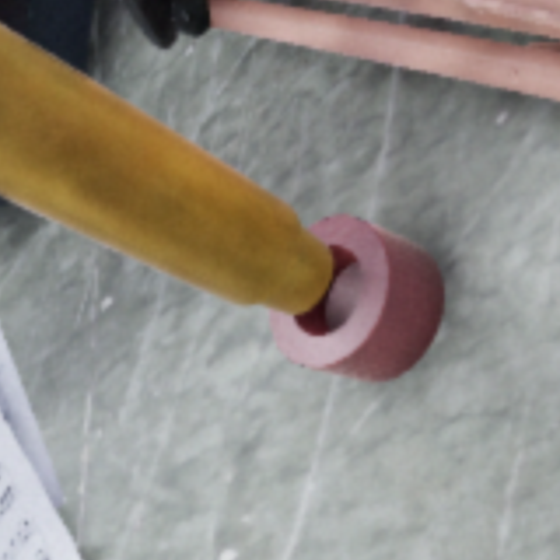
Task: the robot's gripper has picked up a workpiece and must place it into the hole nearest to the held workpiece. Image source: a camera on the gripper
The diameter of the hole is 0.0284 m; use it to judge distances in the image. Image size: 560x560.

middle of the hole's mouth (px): x=325, y=290
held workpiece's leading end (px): x=301, y=276
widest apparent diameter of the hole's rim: 94 px
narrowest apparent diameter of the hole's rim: 67 px
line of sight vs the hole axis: 40 degrees
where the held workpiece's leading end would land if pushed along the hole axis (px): x=345, y=291
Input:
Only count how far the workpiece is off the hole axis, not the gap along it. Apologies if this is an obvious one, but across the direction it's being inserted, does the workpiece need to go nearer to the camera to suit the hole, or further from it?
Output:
further
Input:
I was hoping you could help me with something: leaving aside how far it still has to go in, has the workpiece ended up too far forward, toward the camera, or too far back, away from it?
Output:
forward
